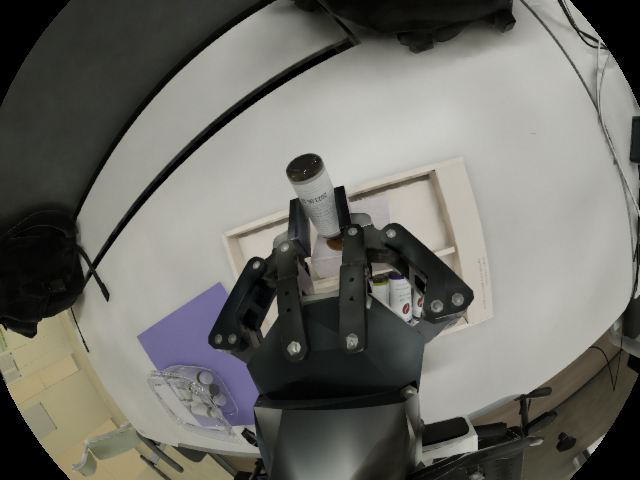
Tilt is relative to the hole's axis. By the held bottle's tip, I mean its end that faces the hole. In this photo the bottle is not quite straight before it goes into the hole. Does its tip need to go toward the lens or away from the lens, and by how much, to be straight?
Toward the lens, 13°
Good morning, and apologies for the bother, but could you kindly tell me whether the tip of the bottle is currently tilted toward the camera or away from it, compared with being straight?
Away
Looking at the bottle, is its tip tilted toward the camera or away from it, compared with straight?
away
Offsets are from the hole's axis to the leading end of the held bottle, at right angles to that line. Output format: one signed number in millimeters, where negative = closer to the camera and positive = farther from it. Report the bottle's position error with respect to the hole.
2.6
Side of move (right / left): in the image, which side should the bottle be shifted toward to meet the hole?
Right
